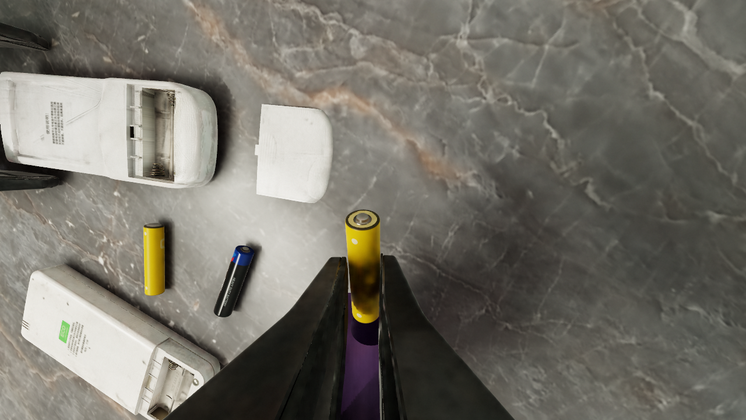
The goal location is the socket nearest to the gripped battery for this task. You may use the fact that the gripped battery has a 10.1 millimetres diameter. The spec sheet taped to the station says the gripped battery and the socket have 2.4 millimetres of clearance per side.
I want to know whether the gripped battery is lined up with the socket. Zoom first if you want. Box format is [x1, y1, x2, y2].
[300, 240, 450, 390]
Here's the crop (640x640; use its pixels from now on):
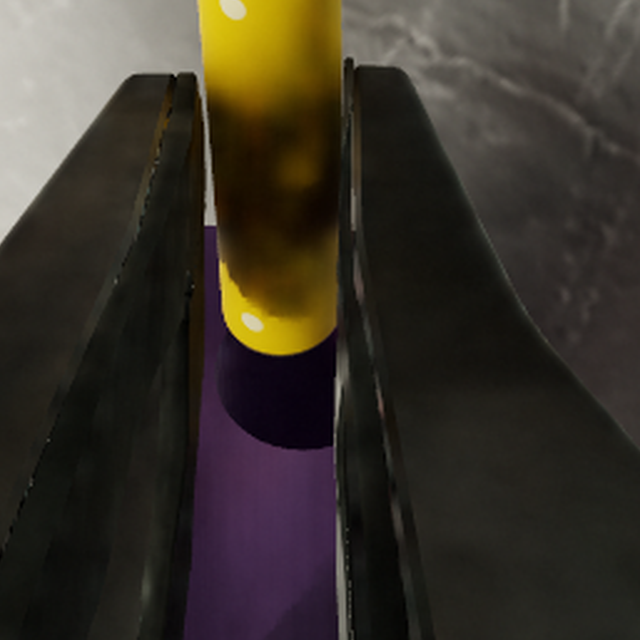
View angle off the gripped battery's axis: 37.2°
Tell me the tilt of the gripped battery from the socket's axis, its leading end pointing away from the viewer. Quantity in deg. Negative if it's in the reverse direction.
-1.5
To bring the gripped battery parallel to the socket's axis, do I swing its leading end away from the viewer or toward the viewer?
Away
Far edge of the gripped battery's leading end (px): [281, 265]
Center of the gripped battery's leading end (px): [283, 313]
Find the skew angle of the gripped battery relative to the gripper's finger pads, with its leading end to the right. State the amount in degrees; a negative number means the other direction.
0.1
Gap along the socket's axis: 2 mm
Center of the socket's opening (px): [303, 367]
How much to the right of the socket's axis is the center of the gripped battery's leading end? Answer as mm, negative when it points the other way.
-2
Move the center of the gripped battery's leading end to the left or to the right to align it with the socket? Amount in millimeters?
2 mm right
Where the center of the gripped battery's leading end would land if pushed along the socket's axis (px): [283, 330]
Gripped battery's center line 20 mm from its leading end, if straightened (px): [277, 153]
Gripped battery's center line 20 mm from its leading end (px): [276, 148]
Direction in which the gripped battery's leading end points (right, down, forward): [0.01, 0.82, 0.57]
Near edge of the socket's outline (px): [306, 450]
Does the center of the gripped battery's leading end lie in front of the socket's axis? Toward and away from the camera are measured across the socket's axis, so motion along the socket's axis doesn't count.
No
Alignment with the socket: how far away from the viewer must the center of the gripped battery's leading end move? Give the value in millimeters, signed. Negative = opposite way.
-4
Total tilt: 1.5°
